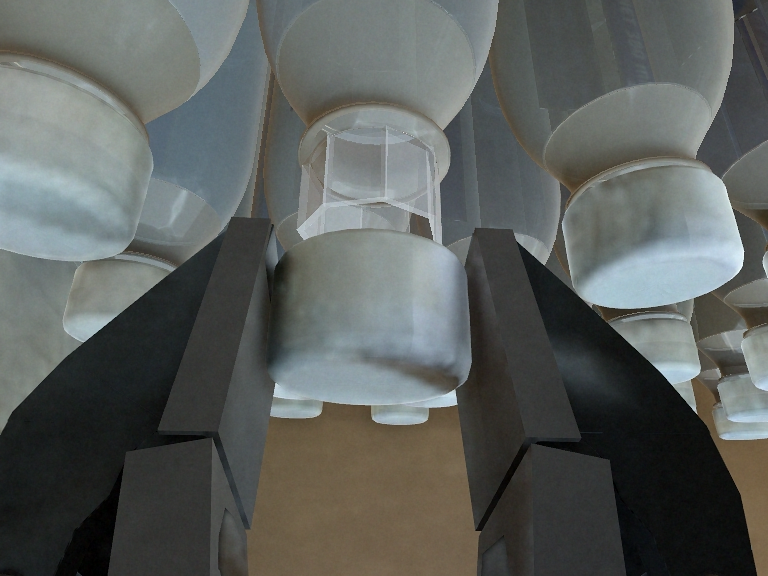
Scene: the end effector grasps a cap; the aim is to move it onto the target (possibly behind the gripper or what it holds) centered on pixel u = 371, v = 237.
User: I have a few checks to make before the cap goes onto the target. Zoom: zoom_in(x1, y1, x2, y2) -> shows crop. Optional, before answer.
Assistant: zoom_in(160, 170, 470, 480)
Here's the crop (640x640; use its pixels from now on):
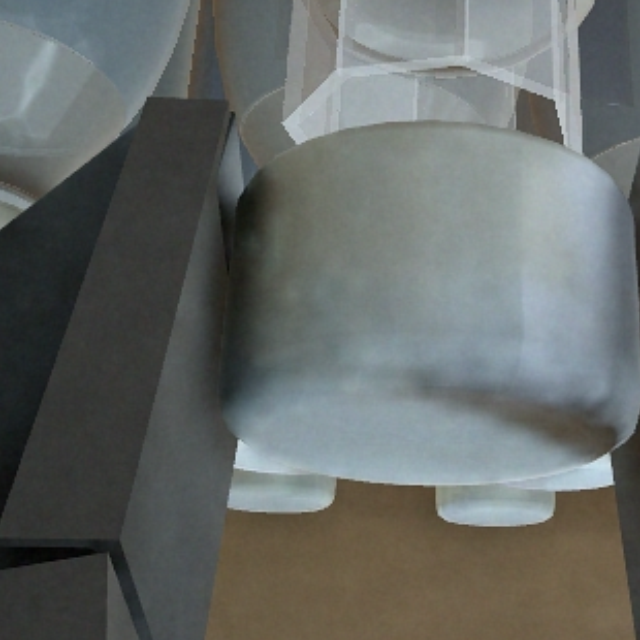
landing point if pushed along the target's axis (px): (437, 123)
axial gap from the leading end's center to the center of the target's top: 10 mm
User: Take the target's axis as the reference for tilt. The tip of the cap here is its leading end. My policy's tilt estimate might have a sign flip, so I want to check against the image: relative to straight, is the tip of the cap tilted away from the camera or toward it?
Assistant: The tip is tilted away from the camera.
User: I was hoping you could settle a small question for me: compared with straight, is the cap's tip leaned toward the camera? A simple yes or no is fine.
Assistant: No
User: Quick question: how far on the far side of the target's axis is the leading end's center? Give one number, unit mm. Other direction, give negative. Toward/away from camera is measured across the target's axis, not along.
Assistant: -3
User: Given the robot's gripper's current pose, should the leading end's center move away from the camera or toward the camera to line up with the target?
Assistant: away
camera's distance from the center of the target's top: 9.0 cm
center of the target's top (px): (436, 139)
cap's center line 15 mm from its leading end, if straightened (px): (431, 403)
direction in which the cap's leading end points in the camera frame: [0.01, -0.90, 0.44]
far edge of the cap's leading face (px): (433, 302)
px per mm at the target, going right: 11.2
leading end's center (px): (435, 226)
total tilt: 3 deg
